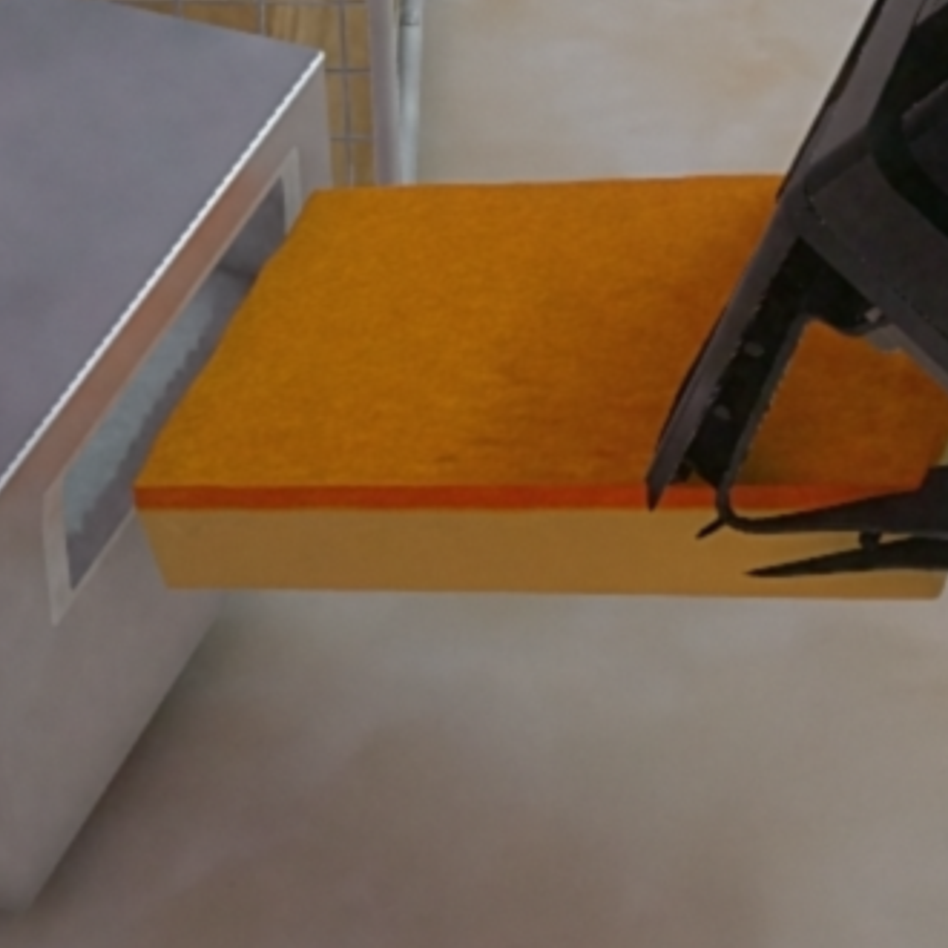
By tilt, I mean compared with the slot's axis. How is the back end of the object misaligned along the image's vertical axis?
Tilted up

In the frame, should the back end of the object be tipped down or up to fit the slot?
down

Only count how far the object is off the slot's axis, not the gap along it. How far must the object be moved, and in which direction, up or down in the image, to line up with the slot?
1 mm down

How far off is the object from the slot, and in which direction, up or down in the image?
1 mm up

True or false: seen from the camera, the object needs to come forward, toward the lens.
True

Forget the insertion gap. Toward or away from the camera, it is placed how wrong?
Too far away from the camera

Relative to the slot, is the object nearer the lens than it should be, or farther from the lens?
Farther

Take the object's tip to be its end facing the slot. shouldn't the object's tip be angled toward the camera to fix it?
yes

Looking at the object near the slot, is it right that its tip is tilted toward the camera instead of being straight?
No
